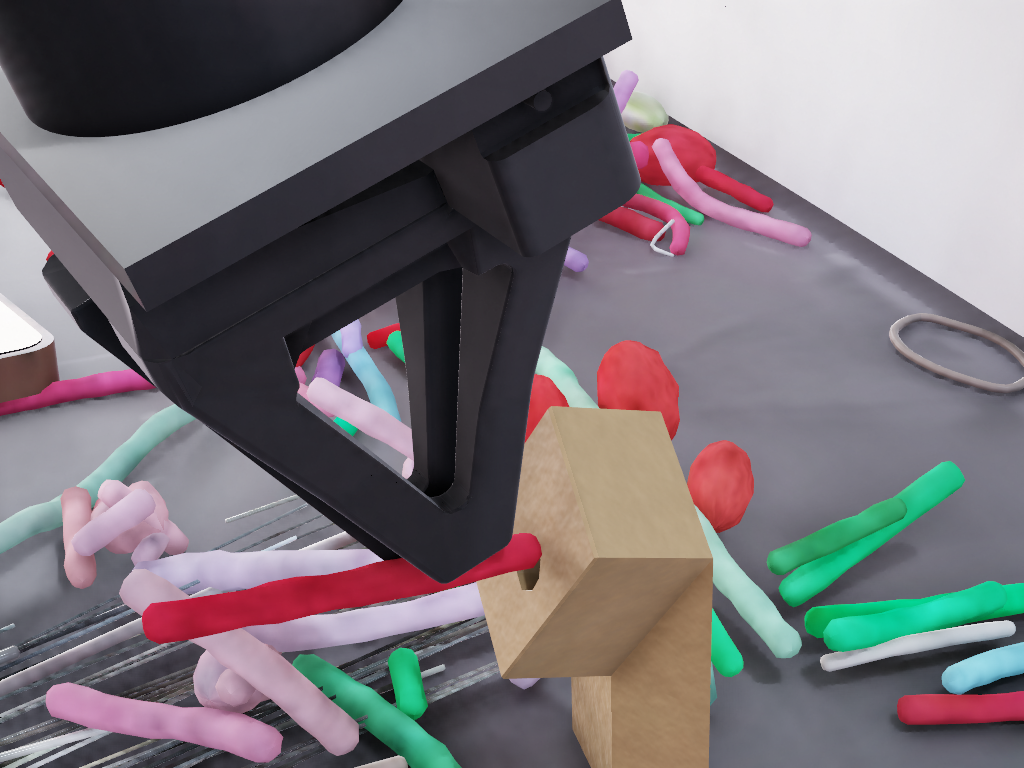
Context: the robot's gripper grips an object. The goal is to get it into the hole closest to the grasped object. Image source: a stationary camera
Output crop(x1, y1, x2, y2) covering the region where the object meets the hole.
crop(430, 450, 670, 690)
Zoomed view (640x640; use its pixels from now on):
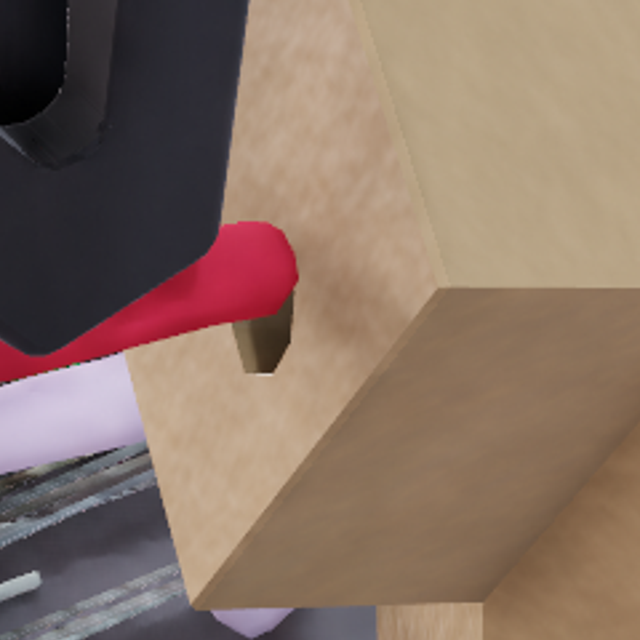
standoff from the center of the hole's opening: 2 mm
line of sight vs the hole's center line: 62°
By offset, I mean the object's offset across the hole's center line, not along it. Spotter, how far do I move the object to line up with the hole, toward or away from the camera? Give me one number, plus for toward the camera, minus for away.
-7 mm
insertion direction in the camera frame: [0.89, 0.05, 0.45]
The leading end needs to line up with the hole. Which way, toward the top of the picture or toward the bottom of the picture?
down
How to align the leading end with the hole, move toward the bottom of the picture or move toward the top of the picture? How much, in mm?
down, 3 mm
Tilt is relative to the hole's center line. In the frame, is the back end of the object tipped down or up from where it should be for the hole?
down
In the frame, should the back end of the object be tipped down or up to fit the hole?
up
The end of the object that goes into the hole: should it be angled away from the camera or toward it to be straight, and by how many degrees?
Toward the camera, 4°
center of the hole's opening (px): (261, 307)
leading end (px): (285, 261)
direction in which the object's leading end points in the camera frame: [0.85, -0.12, 0.52]
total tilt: 11°
